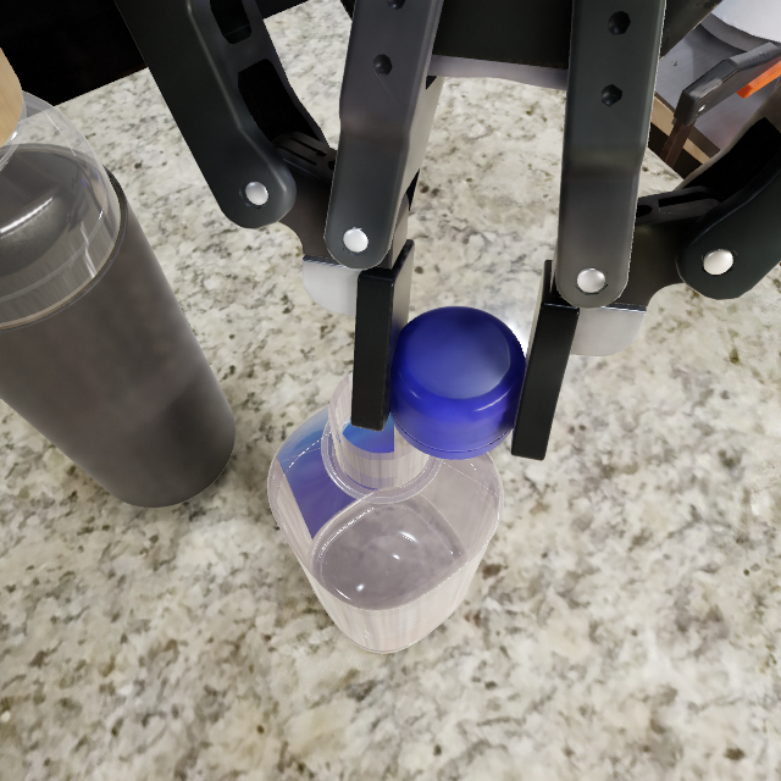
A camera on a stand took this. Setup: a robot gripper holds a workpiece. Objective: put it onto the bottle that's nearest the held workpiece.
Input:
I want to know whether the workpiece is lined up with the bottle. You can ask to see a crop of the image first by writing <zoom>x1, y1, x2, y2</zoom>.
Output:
<zoom>260, 190, 660, 590</zoom>
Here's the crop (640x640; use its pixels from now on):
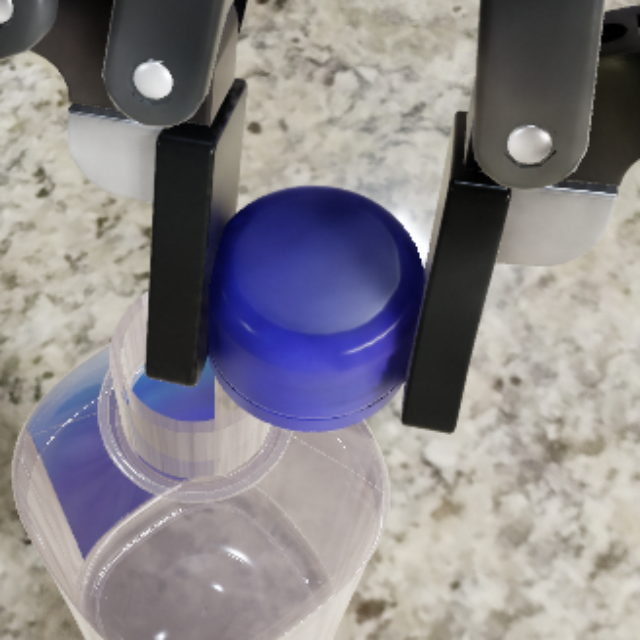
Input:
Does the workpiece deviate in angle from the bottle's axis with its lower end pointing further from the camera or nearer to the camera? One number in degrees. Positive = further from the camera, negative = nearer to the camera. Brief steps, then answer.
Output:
If it were straight, the workpiece would be seen about 26° from end-on
It's seen about 30° from end-on
Its upper end leans 30 - 26 = 4° further from the camera, so its lower end points nearer to the camera
So: -4
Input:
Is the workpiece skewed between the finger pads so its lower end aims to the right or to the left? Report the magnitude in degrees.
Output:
0°
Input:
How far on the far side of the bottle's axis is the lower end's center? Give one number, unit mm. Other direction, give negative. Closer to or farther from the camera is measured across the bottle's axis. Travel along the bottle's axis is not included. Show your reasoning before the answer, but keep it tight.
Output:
Lower end at [309, 339], bottle at [194, 353]
Gap along the axis ≈ 4.2 mm
Pushed straight on, it lands at [307, 351]
Its miss has a component of 8.7 px further from the camera
Scale that way ≈ 6.14 px/mm
Offset = 8.7 / 6.14 = 1.4 mm
So: 1.4
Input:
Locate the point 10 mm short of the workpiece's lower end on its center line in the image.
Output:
[312, 302]
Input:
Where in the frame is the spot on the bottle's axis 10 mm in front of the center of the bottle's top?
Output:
[192, 323]
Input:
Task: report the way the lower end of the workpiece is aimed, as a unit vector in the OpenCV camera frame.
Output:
[0.03, 0.51, 0.86]
